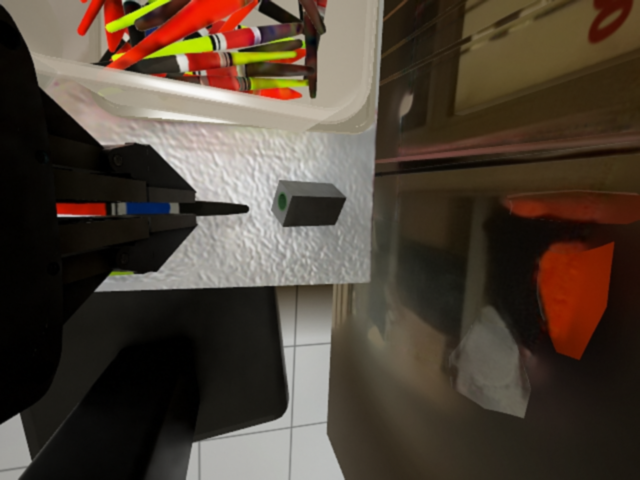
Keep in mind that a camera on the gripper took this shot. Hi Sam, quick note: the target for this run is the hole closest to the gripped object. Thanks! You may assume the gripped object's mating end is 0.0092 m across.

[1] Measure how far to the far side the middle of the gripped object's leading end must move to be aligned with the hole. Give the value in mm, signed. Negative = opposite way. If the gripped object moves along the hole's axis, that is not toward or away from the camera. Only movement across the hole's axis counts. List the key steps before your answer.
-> Leading end at (248, 208), hole at (282, 201)
Gap along the axis ≈ 24.3 mm
Pushed straight in, it lands at (282, 209)
Its miss has a component of 0.1 px to the far side
Scale that way ≈ 0.72 px/mm
Offset = 0.1 / 0.72 = 0.1 mm
Answer: -0.1
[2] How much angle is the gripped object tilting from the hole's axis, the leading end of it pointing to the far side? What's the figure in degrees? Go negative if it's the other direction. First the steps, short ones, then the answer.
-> If it were straight, the gripped object would be seen about 67° from end-on
It's seen about 63° from end-on
Its tail end leans 67 - 63 = 4° to the near side, so its leading end points to the far side
Answer: 4
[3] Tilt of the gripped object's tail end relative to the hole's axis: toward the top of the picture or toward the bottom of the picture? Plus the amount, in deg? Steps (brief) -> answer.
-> Leading end at (248, 208)
50 mm back along its center line: (161, 208)
If it were straight, that would be at (159, 208)
The difference has a component of 0.4 px toward the top of the picture
At about 1.9 px/mm, that's 0.4 / 1.9 = 0.2 mm
Its tail end leans asin(0.2 / 50) = 0° that way
Answer: 0°
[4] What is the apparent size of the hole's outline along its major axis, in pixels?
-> 16 px
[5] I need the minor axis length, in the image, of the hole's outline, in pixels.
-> 8 px
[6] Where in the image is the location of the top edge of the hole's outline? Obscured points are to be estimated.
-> (282, 193)
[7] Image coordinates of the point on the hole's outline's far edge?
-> (278, 201)
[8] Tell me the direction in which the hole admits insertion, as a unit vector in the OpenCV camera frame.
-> [0.81, -0.05, 0.58]
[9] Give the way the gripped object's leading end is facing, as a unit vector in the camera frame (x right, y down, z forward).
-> [0.76, -0.06, 0.64]
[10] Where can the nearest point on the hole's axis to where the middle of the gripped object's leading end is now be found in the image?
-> (248, 200)
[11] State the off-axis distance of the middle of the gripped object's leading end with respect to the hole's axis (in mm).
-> 5.0 mm
